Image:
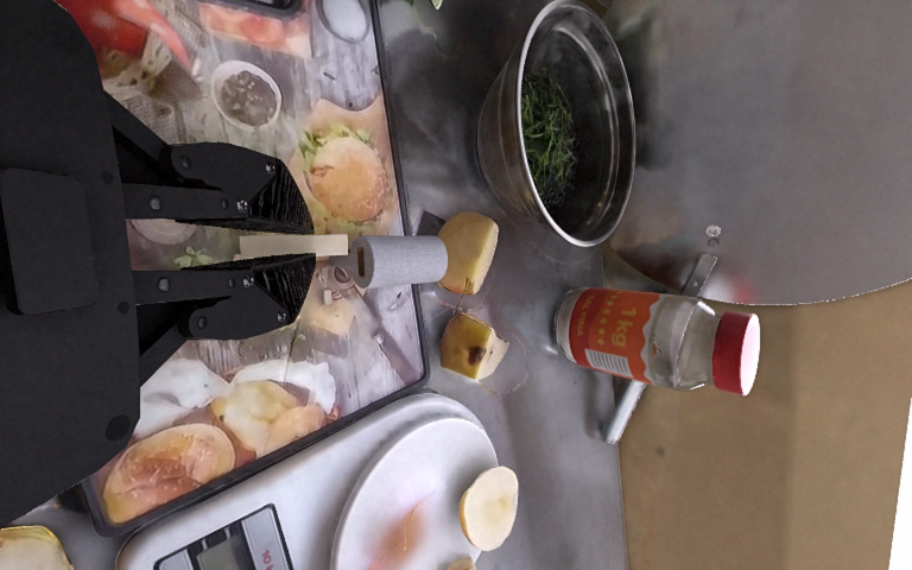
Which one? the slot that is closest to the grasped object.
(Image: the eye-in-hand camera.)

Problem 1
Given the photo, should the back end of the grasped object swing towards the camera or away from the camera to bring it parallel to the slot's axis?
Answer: Towards
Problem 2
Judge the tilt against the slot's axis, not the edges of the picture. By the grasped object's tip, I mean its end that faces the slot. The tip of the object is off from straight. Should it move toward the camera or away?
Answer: away
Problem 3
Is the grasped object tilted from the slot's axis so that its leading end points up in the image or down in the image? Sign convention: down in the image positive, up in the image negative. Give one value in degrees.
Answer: 0
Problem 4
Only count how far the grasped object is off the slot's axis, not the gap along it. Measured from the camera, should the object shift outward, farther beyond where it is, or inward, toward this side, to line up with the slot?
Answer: Inward
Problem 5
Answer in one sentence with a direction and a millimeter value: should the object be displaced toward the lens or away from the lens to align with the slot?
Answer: It should be displaced 2 mm toward the lens.
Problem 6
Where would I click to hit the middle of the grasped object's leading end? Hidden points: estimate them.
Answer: (347, 244)
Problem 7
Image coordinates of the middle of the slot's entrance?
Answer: (361, 262)
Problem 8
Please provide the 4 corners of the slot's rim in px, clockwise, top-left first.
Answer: (357, 249), (363, 249), (364, 275), (358, 275)
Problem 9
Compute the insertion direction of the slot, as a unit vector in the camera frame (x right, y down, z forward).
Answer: [0.75, -0.08, 0.65]
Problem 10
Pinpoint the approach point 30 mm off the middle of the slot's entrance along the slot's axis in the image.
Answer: (306, 265)
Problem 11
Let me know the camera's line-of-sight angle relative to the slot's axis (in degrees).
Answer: 63 deg
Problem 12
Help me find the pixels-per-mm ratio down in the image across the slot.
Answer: 1.8
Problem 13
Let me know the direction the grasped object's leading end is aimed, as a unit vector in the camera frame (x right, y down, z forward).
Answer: [0.91, -0.07, 0.40]
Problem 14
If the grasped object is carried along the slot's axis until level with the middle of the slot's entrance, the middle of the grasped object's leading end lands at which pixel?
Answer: (358, 244)
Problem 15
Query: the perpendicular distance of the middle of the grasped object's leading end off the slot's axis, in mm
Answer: 10 mm
